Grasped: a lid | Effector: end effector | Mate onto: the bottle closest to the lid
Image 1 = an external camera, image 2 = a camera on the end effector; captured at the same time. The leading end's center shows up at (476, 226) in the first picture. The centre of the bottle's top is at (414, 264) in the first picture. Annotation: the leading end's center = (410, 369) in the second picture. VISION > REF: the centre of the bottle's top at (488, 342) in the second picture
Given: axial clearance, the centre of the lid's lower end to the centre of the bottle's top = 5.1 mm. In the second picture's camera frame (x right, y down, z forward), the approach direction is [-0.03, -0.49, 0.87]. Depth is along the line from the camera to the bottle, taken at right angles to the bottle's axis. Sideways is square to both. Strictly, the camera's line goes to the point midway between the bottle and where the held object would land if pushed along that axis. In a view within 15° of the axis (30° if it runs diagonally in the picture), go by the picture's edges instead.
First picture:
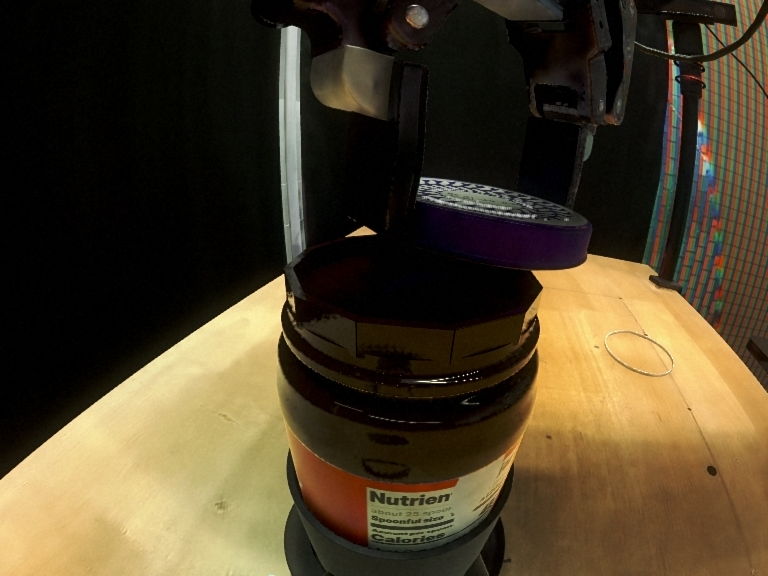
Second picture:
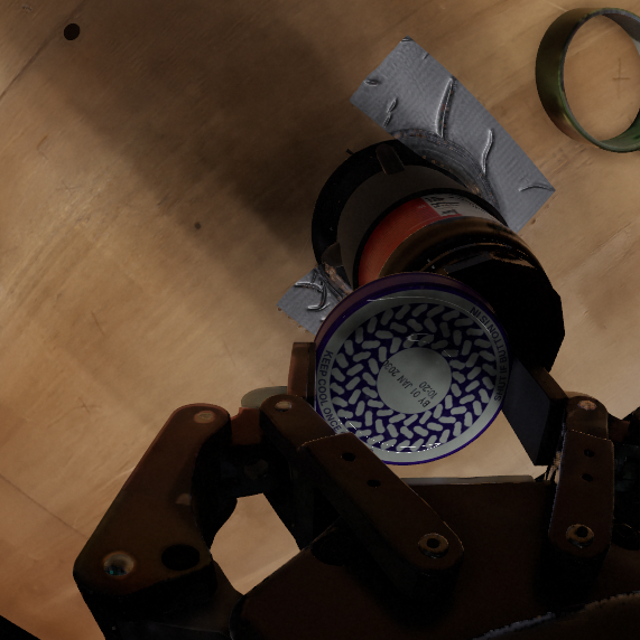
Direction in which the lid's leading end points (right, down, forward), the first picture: [-0.10, 0.90, 0.43]
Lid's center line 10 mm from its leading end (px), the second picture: (415, 383)
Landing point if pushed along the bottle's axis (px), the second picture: (407, 361)
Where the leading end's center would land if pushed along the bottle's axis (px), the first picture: (474, 243)
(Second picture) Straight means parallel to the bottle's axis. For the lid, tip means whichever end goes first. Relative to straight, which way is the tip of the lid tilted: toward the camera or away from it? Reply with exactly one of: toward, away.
away
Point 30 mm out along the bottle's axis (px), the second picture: (520, 390)
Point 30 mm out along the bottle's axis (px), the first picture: (420, 134)
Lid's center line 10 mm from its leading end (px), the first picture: (482, 193)
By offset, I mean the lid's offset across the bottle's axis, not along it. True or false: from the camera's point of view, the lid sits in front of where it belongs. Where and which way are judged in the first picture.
False
